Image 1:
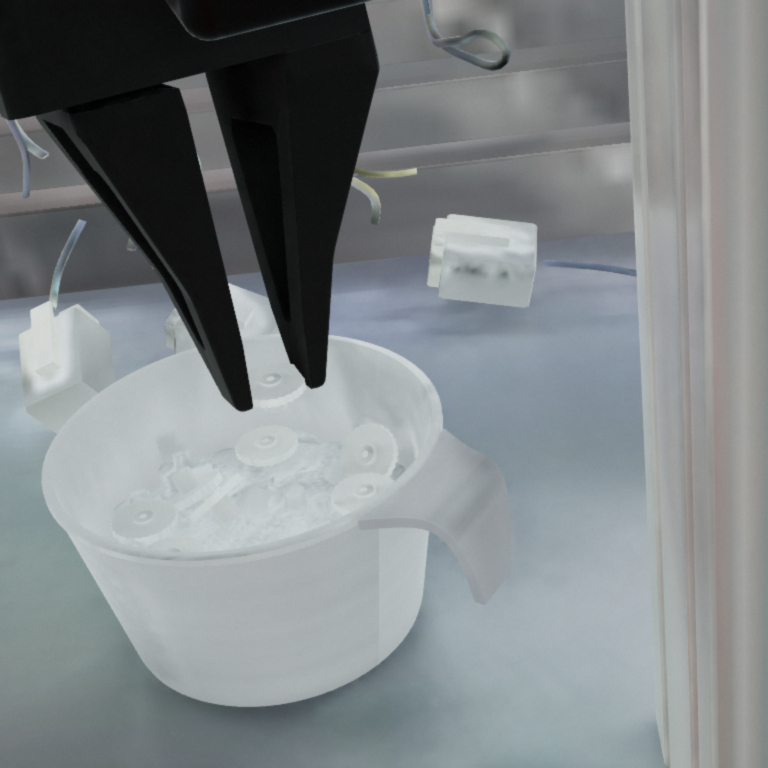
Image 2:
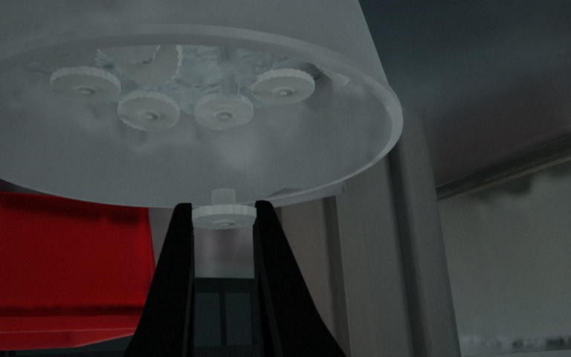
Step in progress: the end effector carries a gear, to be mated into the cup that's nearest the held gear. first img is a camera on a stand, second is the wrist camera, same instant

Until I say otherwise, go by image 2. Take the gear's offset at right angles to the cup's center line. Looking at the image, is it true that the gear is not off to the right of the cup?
No

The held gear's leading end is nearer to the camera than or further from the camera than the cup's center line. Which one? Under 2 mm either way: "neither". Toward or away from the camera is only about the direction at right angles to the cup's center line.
further

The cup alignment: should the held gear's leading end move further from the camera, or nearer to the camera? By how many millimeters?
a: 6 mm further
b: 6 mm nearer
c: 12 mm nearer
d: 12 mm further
b

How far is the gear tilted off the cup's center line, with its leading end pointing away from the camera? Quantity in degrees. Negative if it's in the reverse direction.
-1
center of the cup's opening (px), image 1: (241, 432)
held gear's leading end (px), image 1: (275, 406)
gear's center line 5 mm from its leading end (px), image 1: (272, 388)
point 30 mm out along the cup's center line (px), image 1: (217, 319)
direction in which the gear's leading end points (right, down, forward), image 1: [0.12, 0.84, 0.53]
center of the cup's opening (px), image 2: (187, 152)
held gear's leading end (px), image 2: (223, 191)
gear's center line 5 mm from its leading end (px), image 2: (224, 213)
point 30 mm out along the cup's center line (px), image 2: (188, 291)
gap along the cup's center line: 7 mm
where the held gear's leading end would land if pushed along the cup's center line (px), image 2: (222, 160)
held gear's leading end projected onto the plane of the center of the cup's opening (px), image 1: (281, 433)
